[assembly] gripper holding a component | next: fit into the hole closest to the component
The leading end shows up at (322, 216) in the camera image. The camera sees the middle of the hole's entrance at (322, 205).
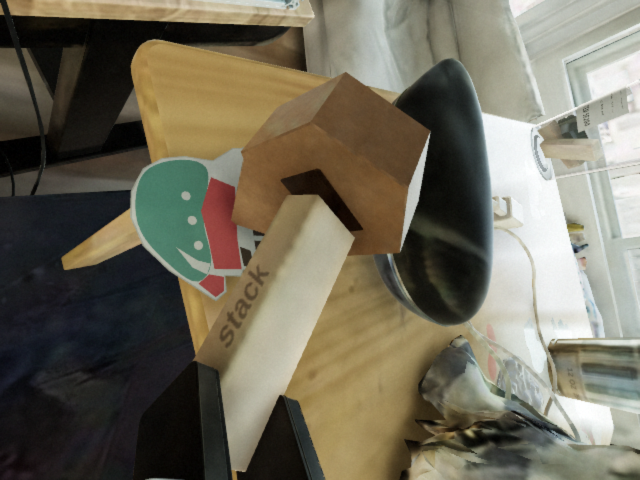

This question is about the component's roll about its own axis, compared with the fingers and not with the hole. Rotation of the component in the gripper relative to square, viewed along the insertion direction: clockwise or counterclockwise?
Clockwise

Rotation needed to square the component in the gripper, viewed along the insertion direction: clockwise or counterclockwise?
Counterclockwise

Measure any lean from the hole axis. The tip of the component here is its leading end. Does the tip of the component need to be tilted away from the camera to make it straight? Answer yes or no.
yes

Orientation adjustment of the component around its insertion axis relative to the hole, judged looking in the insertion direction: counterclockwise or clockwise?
counterclockwise

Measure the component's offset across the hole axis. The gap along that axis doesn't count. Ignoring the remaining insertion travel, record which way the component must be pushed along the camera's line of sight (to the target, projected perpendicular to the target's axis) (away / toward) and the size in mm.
Away, 1 mm

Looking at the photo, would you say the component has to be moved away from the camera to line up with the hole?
Yes
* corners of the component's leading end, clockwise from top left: (286, 194), (318, 193), (355, 238), (325, 235)
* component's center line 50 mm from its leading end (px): (249, 360)
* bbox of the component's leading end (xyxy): [286, 193, 355, 238]
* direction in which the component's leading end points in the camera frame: [0.42, -0.84, 0.36]
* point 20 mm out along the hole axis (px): (297, 249)
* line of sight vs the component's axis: 65°
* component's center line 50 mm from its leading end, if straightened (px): (246, 355)
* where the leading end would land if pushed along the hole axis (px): (327, 206)
